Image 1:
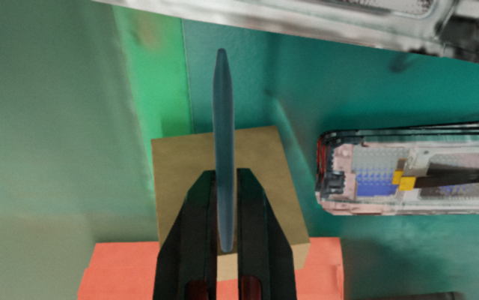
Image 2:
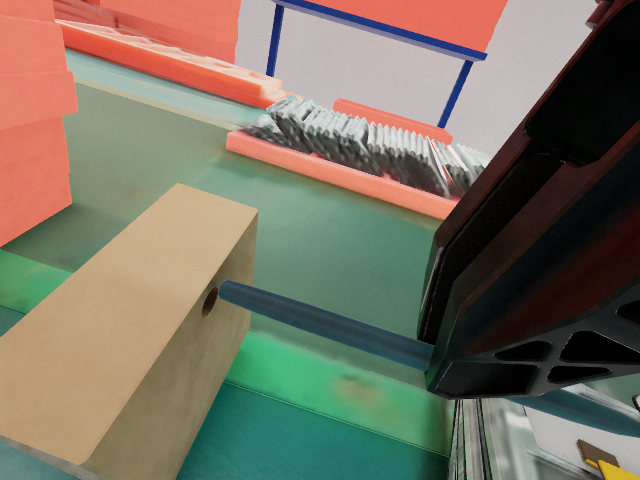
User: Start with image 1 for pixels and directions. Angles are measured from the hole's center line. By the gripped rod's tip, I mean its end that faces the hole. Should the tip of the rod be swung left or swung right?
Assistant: It should be swung left.

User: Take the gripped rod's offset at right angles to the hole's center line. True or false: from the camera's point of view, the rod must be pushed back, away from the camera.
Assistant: True

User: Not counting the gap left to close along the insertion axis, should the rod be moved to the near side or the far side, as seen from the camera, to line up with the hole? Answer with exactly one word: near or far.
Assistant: far

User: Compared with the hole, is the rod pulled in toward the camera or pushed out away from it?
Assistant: Pulled in
